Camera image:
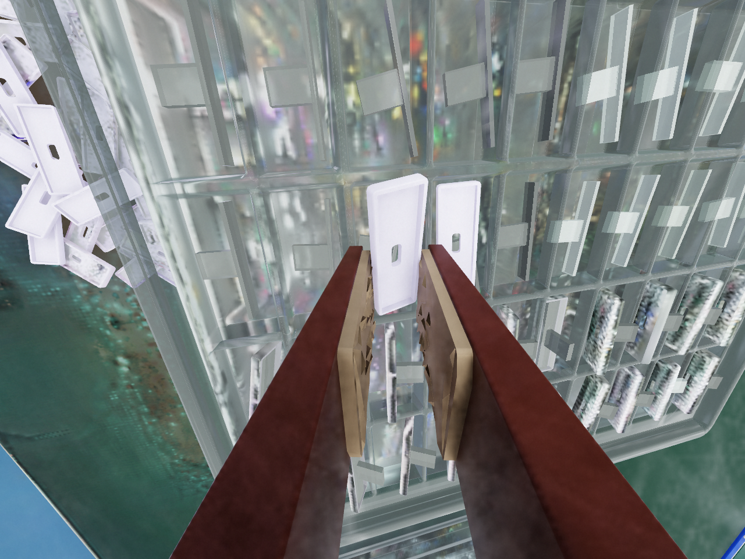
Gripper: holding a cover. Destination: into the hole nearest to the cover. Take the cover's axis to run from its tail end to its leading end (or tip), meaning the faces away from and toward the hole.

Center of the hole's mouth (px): [392, 254]
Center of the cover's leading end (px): [393, 252]
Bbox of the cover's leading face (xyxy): [364, 171, 420, 308]
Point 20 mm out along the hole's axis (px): [416, 277]
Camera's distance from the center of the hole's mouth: 7.8 cm
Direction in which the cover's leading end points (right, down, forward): [-0.41, -0.62, 0.67]
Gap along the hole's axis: 13.2 mm
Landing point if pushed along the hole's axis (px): [380, 240]
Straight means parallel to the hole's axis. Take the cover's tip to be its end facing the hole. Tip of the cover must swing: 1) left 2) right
2
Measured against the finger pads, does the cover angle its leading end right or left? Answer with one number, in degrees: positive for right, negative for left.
-26
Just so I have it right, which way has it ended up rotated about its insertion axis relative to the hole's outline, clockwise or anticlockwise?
Anticlockwise
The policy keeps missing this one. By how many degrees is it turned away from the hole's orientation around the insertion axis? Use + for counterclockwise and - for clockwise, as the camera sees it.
7°
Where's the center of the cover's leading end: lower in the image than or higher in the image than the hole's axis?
Higher
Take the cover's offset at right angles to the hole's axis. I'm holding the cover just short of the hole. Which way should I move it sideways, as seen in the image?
Right.
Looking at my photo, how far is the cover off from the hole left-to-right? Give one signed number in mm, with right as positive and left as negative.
-3.5 mm
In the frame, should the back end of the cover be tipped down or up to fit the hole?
up
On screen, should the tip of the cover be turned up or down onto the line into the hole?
down
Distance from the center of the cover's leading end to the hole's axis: 5.5 mm
